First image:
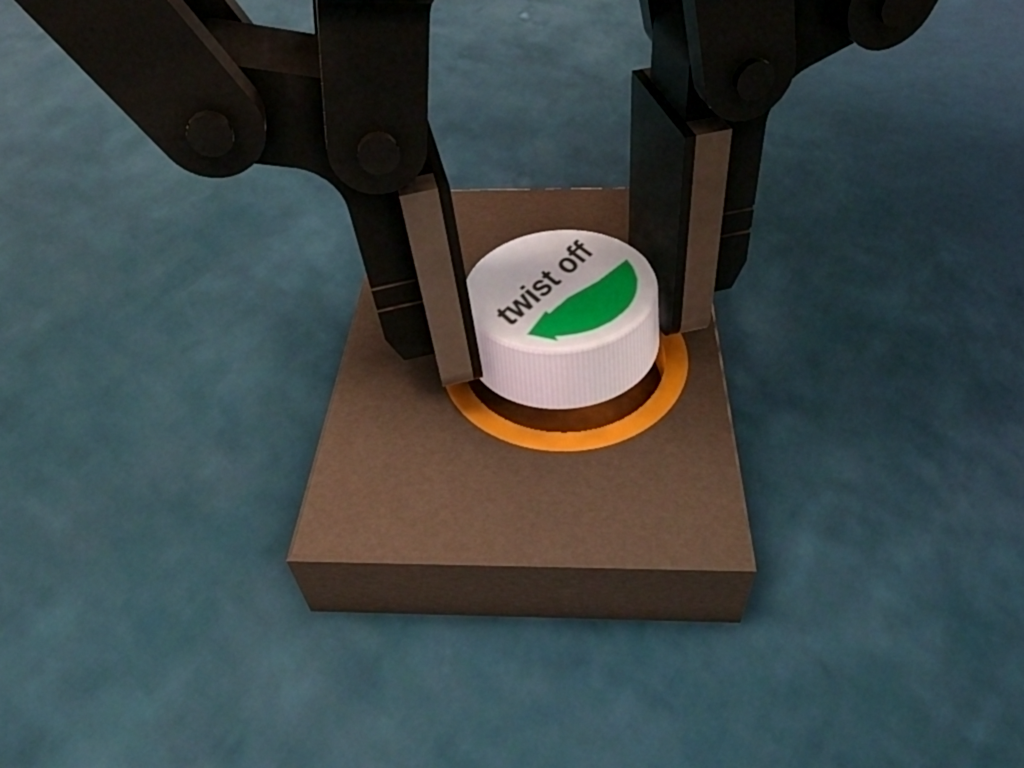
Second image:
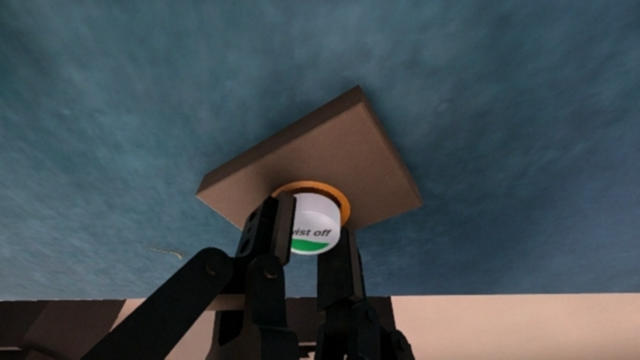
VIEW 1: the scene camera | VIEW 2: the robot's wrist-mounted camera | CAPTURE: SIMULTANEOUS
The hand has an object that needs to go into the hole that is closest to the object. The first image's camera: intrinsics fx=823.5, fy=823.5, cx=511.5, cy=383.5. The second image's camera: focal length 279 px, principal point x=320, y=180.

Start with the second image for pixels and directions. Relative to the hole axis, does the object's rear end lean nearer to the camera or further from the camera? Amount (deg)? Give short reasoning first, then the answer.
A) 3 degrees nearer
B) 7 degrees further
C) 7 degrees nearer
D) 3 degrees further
If it were straight, the object would be seen about 50° from end-on
It's seen about 47° from end-on
Its rear end leans 50 - 47 = 3° nearer to the camera, so its leading end points further from the camera
=> A

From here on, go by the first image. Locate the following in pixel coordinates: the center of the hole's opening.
x=563, y=354

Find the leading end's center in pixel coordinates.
x=562, y=340

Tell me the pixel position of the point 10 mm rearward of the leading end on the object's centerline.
x=559, y=295

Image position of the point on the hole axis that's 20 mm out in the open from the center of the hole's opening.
x=562, y=266

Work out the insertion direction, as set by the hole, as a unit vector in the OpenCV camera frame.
[0.05, 0.68, 0.73]

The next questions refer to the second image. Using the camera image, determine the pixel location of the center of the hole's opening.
x=308, y=211

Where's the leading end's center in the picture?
x=308, y=216

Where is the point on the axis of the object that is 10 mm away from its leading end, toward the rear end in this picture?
x=307, y=231

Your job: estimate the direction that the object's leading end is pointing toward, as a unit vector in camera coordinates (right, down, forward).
[0.01, -0.64, 0.77]

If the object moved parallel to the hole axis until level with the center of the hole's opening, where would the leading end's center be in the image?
x=308, y=211

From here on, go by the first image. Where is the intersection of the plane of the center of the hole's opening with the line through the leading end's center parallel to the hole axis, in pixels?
x=562, y=354

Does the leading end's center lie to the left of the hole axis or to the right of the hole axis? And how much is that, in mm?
Left, 0.1 mm
